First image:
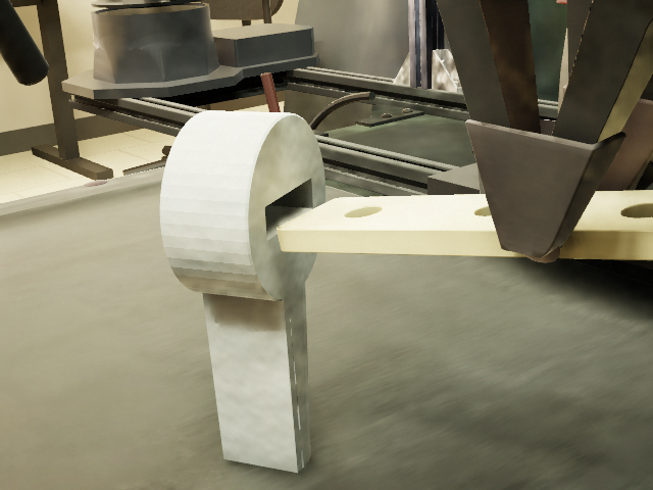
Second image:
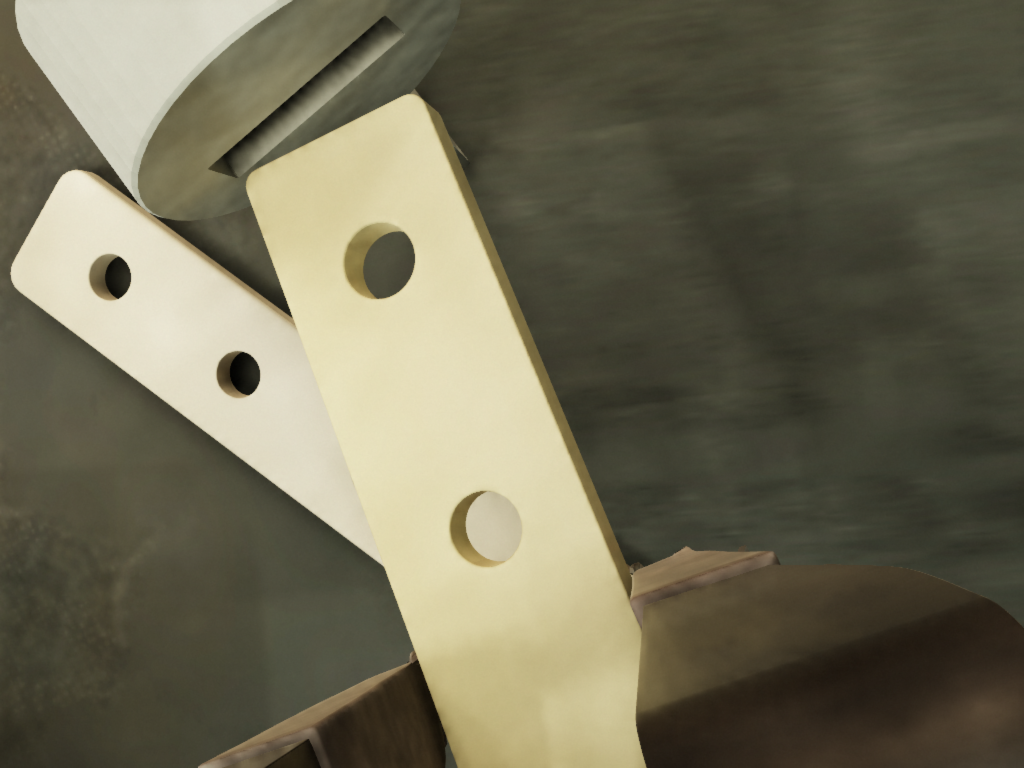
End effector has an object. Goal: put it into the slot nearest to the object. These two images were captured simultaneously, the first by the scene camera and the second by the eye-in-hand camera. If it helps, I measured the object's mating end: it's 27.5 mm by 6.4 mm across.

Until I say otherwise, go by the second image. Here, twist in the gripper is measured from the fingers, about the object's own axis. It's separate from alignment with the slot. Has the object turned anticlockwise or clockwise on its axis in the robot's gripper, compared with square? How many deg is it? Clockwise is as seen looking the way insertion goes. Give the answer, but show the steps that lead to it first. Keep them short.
Across its leading end, its midline runs from x=253, y=181 to x=421, y=92
Square in the fingers, that would run from x=251, y=180 to x=423, y=94
So it's rolled about 3° anticlockwise
Final answer: 3 deg anticlockwise
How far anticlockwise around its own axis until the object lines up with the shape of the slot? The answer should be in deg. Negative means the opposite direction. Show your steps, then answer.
Across its leading end, its midline runs from x=253, y=181 to x=421, y=92
Matched to the slot, that would run from x=251, y=181 to x=423, y=93
So it's rolled about 2° anticlockwise
Final answer: -2
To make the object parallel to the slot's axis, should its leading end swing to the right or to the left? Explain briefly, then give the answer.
Leading end at x=335, y=138
50 mm back along its center line: x=468, y=486
If it were straight, that would be at x=558, y=438
The difference has a component of 99.2 px to the left
At about 7.77 px/mm, that's 99.2 / 7.77 = 12.8 mm
Its back end leans asin(12.8 / 50) = 15° that way, so its leading end points to the right
Final answer: left
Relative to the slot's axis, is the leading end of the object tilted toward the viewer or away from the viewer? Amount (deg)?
6 deg away
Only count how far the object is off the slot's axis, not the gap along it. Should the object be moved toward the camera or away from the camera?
toward the camera
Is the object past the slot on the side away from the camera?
Yes
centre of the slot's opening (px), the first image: x=290, y=207
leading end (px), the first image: x=306, y=224
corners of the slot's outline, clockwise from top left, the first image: x=264, y=207, x=311, y=177, x=313, y=208, x=267, y=241
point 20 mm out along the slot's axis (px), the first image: x=359, y=212
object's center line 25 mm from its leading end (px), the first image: x=383, y=224
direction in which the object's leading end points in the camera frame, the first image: [-0.79, -0.01, 0.61]
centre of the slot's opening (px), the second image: x=307, y=100
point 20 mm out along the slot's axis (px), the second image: x=397, y=222
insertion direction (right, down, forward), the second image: [-0.59, -0.80, 0.06]
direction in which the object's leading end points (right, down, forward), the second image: [-0.36, -0.92, 0.16]
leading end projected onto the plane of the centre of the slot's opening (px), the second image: x=315, y=110
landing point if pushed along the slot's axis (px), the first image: x=290, y=222
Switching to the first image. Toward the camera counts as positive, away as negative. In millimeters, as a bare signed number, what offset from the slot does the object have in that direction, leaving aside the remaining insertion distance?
-0.6
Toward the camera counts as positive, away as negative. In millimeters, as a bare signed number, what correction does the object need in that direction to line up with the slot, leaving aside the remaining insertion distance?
0.6
